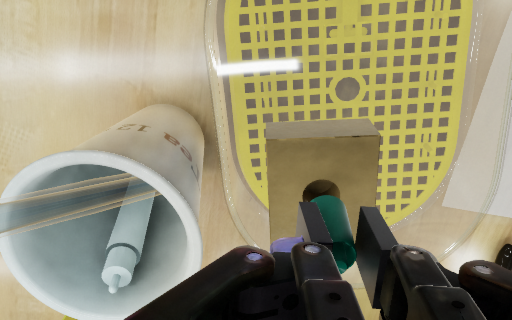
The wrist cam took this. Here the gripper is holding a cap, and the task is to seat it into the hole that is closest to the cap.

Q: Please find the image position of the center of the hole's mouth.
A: (321, 196)
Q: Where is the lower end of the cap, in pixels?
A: (325, 212)
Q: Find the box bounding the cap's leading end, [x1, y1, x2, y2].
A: [304, 195, 346, 229]
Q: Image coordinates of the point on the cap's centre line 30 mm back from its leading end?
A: (335, 256)
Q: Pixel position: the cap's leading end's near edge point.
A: (320, 195)
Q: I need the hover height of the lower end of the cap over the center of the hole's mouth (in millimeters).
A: 28 mm
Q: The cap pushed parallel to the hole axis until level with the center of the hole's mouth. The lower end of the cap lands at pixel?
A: (318, 184)
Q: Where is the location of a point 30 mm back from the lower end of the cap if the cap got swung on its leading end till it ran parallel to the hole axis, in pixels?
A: (335, 252)
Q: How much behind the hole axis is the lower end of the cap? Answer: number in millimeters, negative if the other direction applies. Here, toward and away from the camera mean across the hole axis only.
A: -7
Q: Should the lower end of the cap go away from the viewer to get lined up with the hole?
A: Yes
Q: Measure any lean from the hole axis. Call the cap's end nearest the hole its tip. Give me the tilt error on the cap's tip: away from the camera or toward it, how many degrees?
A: Toward the camera, 4°
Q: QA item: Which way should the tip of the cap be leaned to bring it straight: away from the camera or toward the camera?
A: The tip should be leaned 4° away from the camera.
